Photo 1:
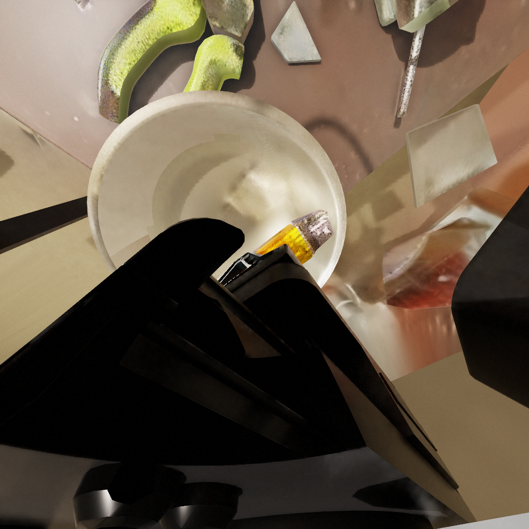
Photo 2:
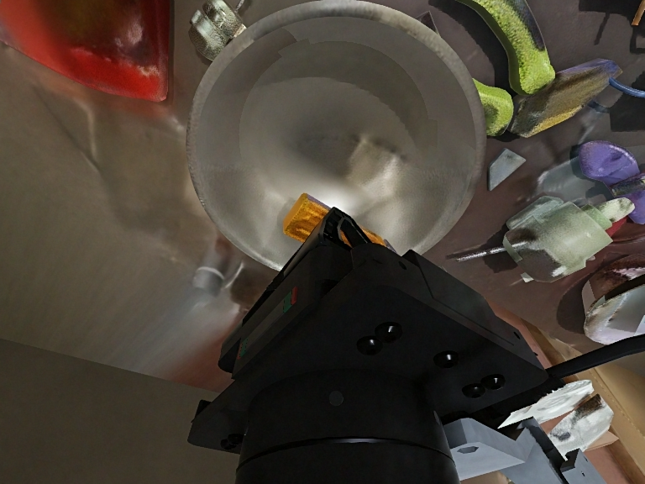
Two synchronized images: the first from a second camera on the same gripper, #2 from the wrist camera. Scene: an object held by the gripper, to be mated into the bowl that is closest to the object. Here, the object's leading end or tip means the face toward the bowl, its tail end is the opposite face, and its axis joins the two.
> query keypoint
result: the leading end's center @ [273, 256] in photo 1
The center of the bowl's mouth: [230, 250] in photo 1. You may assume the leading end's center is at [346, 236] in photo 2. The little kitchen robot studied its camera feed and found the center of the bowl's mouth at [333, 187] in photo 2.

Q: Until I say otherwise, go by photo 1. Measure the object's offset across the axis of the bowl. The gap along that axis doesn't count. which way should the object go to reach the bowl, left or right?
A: left
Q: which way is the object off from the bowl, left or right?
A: right
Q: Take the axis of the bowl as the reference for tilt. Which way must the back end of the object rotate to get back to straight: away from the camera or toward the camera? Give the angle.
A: Away from the camera, 10°
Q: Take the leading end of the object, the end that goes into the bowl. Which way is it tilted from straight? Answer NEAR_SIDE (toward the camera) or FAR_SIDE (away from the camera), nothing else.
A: FAR_SIDE
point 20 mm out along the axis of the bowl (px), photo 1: [228, 265]
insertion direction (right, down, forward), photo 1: [-0.10, -0.53, 0.85]
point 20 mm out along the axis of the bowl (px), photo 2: [333, 205]
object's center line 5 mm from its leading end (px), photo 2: [348, 241]
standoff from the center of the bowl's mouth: 12.4 mm
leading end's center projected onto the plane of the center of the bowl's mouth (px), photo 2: [346, 225]
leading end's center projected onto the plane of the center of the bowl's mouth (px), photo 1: [271, 248]
